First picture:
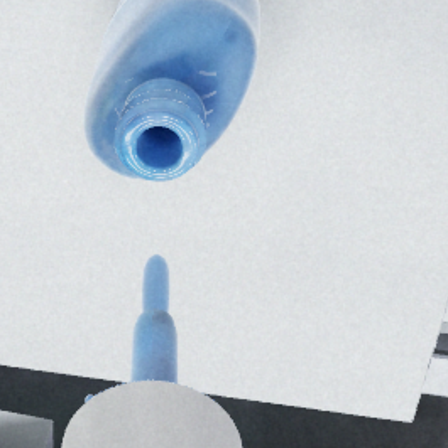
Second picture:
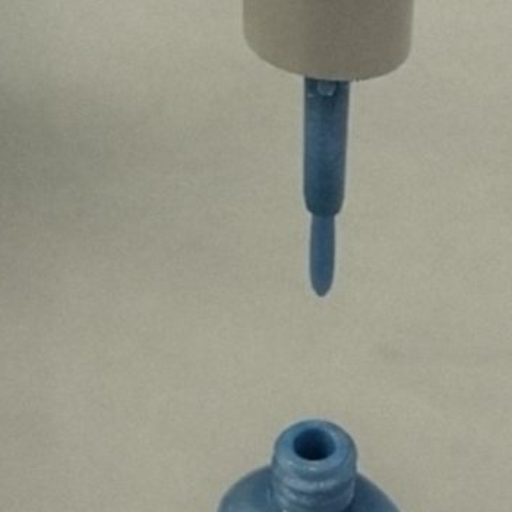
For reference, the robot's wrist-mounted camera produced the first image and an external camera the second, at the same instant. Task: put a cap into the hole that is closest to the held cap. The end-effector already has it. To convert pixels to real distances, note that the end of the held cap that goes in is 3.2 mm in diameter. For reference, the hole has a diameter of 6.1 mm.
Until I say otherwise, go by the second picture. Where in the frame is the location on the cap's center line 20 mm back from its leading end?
(325, 158)
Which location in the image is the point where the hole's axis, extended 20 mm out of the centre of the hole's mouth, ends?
(316, 341)
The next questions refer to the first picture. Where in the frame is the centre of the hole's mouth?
(159, 148)
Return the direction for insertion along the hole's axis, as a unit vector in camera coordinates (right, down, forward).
[0.08, -0.46, 0.88]
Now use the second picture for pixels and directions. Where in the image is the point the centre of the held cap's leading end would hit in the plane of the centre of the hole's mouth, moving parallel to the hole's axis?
(318, 452)
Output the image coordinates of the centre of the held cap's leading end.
(321, 293)
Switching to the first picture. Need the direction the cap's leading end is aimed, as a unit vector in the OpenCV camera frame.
[0.02, -0.47, 0.88]
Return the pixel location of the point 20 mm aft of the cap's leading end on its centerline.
(154, 361)
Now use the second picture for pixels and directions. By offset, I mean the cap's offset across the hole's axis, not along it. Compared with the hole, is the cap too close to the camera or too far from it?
Too close
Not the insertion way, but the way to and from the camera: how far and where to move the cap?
1.8 mm farther from the camera
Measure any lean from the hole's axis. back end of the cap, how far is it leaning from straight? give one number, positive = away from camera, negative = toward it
-3.6°
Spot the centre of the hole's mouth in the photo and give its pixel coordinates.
(314, 443)
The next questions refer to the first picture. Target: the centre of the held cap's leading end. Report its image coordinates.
(156, 259)
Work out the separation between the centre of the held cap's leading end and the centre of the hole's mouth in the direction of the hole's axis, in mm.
29.7
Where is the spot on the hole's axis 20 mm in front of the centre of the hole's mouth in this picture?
(147, 218)
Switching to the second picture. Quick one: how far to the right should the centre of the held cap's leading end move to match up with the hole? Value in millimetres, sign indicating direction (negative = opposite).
-0.6
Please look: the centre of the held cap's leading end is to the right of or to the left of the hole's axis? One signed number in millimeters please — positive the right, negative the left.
+0.6
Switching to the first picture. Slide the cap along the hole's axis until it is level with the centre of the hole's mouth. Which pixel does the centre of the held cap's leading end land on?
(172, 148)
